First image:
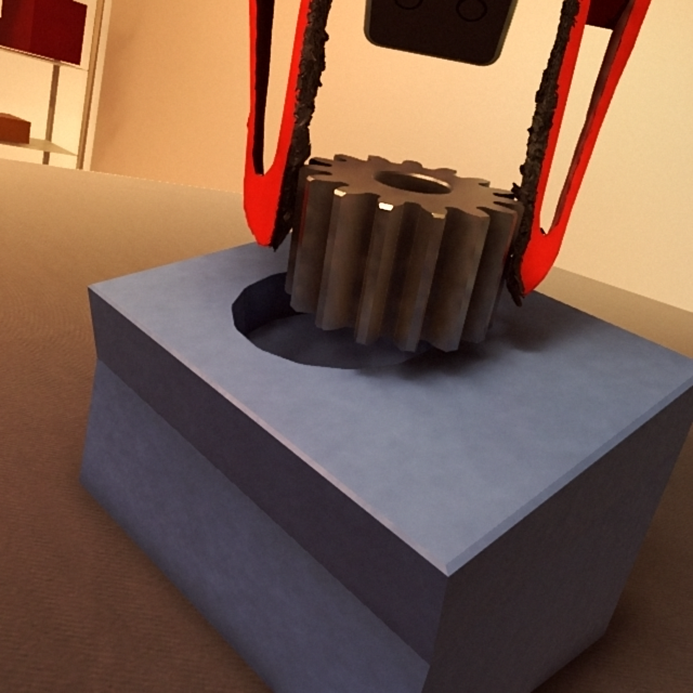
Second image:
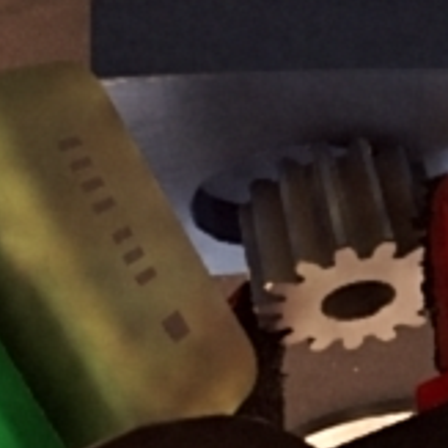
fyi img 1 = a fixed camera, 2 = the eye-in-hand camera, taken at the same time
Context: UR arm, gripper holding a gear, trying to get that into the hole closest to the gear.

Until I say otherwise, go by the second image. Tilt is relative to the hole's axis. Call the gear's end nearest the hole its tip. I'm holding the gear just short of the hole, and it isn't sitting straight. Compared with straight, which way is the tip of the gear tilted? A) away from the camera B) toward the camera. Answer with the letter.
A
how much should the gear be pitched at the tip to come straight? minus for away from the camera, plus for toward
+6.3°
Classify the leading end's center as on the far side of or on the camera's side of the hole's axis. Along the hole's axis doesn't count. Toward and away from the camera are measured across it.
Camera's side
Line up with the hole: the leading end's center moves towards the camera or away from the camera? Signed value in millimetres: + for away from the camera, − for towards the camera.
3
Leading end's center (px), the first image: (388, 304)
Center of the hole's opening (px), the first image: (338, 311)
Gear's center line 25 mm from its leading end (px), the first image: (412, 183)
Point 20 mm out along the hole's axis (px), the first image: (344, 221)
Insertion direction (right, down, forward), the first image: [-0.07, 0.86, 0.51]
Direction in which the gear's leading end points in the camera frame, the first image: [-0.15, 0.88, 0.44]
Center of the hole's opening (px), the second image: (289, 200)
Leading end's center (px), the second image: (335, 201)
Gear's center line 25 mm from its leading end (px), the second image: (358, 300)
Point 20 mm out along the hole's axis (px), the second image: (302, 282)
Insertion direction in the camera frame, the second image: [-0.18, -0.89, 0.41]
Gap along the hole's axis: 4 mm
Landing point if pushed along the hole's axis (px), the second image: (332, 186)
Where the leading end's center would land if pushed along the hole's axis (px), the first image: (386, 321)
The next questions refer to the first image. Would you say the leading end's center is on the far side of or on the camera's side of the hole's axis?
Camera's side
